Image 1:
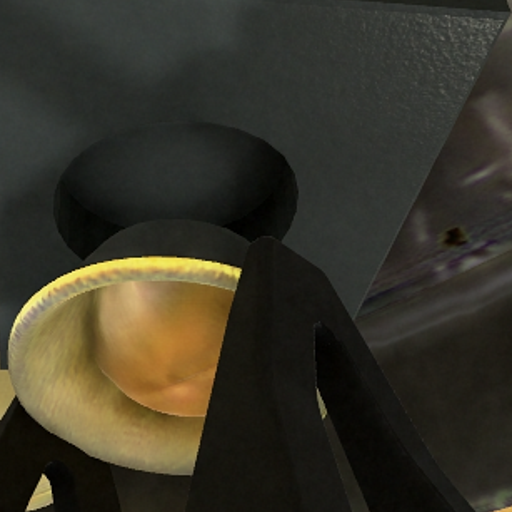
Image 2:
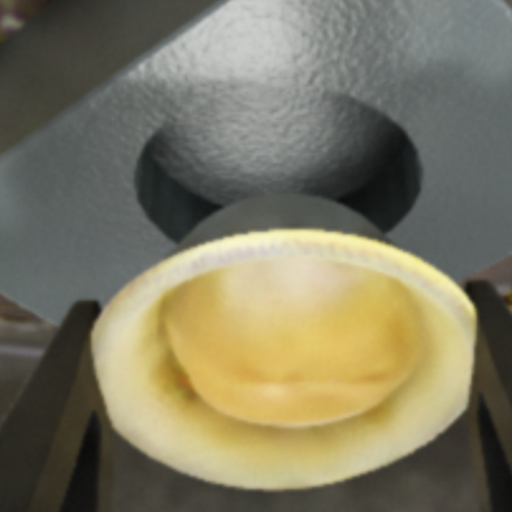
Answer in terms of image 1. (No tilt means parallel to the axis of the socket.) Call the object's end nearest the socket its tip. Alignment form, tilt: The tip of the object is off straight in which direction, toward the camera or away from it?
The tip is off straight by 7° away from the camera.
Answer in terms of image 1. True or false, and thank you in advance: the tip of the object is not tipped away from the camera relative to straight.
False
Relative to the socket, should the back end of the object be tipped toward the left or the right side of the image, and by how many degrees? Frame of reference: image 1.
Toward the right side, 6 degrees
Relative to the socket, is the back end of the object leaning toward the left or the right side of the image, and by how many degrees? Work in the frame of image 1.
Toward the left side, 6 degrees
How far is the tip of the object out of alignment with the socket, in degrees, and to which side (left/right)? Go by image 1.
6 degrees, right
